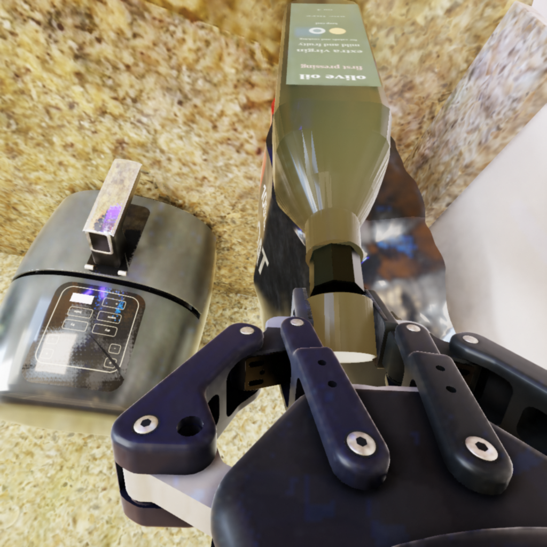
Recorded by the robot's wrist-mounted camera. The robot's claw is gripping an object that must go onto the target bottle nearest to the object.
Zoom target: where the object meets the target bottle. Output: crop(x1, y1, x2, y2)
crop(260, 260, 390, 390)
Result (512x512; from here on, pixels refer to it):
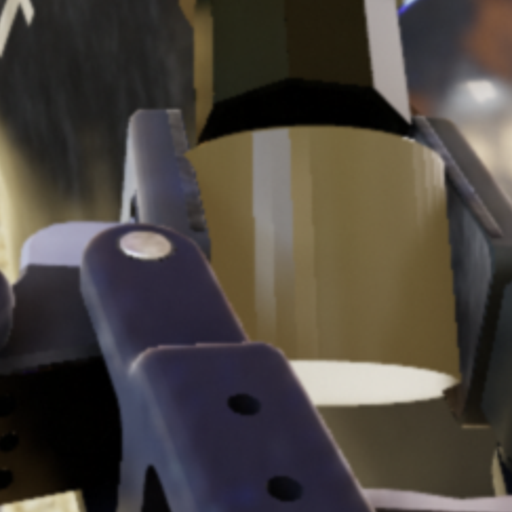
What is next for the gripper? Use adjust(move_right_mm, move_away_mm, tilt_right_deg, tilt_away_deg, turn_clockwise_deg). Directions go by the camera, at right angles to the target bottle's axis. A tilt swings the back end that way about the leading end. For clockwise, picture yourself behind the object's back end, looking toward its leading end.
adjust(-0.1, 3.4, 2, -12, 0)
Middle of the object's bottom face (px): (305, 168)
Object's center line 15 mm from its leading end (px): (309, 292)
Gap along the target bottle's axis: 6.6 mm
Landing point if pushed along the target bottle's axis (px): (301, 121)
